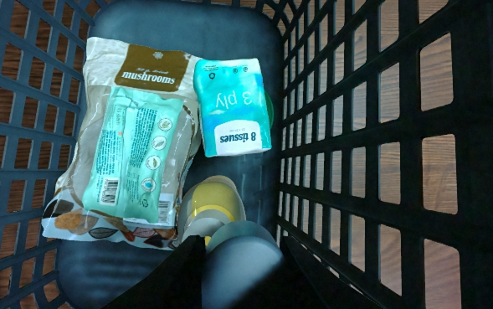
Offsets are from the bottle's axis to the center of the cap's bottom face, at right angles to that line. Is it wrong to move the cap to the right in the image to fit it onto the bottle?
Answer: Yes
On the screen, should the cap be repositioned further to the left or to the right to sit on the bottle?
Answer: It should be repositioned further to the left.
